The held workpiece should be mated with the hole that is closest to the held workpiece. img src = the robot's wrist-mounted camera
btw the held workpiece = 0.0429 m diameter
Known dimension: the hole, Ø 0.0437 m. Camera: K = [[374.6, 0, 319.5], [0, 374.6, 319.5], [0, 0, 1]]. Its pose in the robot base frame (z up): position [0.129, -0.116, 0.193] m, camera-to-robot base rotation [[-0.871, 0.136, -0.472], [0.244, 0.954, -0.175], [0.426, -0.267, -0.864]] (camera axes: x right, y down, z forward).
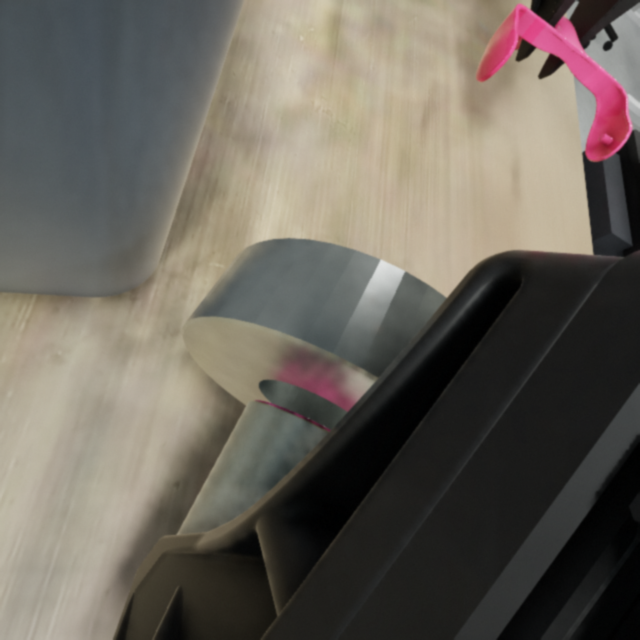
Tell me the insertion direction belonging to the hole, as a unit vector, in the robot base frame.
[-0.70, -0.72, 0.00]
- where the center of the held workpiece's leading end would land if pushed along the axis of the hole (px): (315, 414)
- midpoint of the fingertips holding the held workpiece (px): (219, 574)
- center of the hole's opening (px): (315, 415)
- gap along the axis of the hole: 0.0051 m
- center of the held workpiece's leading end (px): (308, 428)
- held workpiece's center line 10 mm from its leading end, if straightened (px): (294, 457)
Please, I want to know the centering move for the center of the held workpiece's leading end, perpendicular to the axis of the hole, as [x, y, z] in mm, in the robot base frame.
[-0.2, 0.2, -0.2]
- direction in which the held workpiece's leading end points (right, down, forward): [0.42, -0.82, 0.38]
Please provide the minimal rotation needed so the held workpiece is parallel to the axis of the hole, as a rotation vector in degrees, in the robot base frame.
[3, -3, -3]
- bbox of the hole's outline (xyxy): [258, 379, 376, 447]
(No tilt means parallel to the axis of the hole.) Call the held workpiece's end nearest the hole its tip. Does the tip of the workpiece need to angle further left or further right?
Further right
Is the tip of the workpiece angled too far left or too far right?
Too far left
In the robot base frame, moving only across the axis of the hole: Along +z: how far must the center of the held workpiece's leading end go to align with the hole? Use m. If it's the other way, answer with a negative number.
-0.0002
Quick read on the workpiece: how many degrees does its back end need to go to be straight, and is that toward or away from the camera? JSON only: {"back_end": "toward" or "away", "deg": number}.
{"back_end": "toward", "deg": 4.7}
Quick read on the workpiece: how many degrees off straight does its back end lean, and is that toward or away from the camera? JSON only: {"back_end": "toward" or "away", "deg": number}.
{"back_end": "away", "deg": 4.7}
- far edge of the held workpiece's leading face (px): (304, 435)
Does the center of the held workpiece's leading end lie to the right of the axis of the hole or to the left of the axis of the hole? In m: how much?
left, 0.0002 m
